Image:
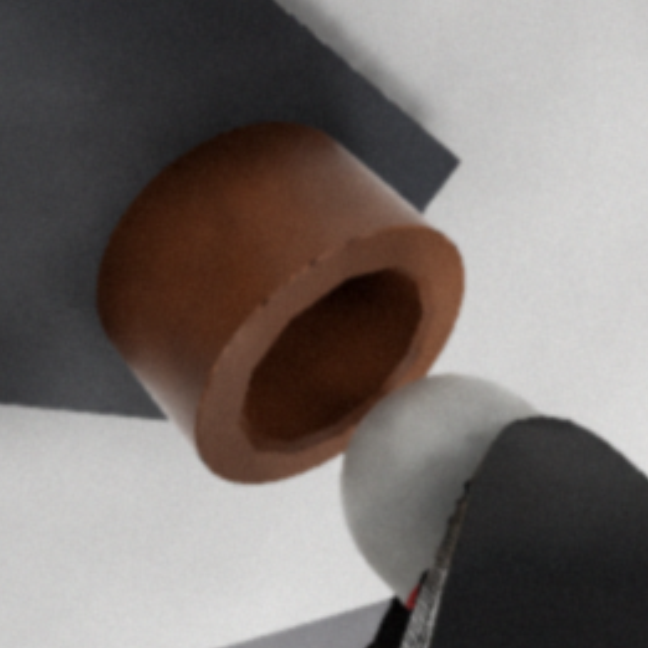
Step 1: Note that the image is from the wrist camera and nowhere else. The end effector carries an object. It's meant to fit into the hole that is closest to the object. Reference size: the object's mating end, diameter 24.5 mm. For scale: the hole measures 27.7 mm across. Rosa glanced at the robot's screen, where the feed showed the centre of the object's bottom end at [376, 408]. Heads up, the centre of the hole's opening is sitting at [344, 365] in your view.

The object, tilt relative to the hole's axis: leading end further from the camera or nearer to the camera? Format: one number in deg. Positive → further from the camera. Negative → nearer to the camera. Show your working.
Leading end at [376, 408]
10 mm back along its center line: [432, 465]
If it were straight, that would be at [428, 463]
The difference has a component of 5.1 px further from the camera
At about 2.94 px/mm, that's 5.1 / 2.94 = 1.7 mm
Its tail end leans asin(1.7 / 10) = 10° that way, so its leading end points nearer to the camera
Final answer: -10
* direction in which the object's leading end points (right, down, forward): [-0.70, -0.67, 0.27]
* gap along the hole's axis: 7.7 mm
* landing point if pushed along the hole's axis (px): [339, 369]
